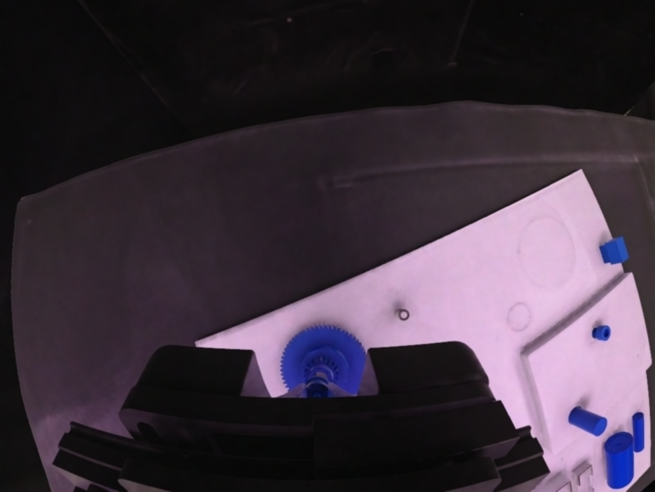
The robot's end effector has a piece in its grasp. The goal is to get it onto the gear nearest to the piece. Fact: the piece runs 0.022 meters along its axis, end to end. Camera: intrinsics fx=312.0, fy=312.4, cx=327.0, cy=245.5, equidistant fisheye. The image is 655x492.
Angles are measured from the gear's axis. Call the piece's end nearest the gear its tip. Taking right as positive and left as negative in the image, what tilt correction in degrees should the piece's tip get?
5°
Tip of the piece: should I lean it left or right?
Right.
